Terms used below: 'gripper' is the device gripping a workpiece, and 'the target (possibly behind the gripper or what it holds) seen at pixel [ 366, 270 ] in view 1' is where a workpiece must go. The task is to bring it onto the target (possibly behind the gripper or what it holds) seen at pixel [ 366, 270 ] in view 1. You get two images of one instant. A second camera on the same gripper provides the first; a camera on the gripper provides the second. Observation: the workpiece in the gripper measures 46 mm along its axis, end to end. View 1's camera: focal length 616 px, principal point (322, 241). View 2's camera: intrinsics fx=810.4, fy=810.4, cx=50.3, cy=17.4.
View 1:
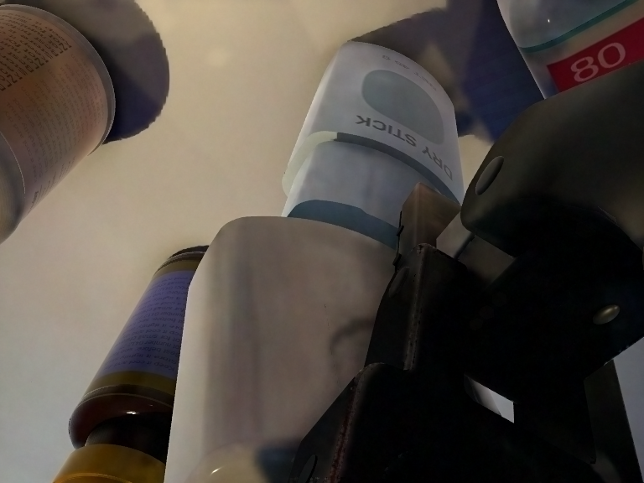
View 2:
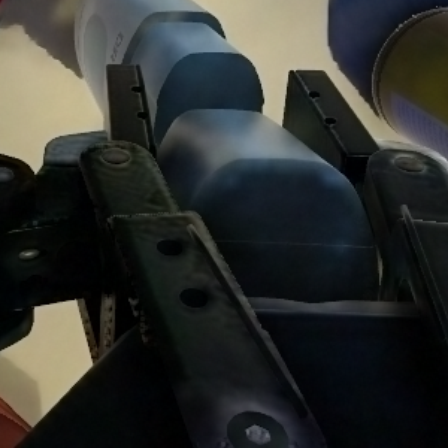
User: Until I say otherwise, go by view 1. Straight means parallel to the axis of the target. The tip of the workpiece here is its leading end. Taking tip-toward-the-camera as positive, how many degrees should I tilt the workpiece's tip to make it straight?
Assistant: 4 degrees

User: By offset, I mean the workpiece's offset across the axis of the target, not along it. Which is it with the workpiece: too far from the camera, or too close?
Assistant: Too close to the camera, 7 mm.

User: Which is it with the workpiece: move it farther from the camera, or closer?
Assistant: Move it farther from the camera, 7 mm.

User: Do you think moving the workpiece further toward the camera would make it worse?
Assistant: Yes

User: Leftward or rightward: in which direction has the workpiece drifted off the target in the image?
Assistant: Leftward

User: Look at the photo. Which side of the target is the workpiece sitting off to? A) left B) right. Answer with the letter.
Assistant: A

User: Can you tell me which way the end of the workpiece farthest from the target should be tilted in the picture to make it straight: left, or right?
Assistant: Left
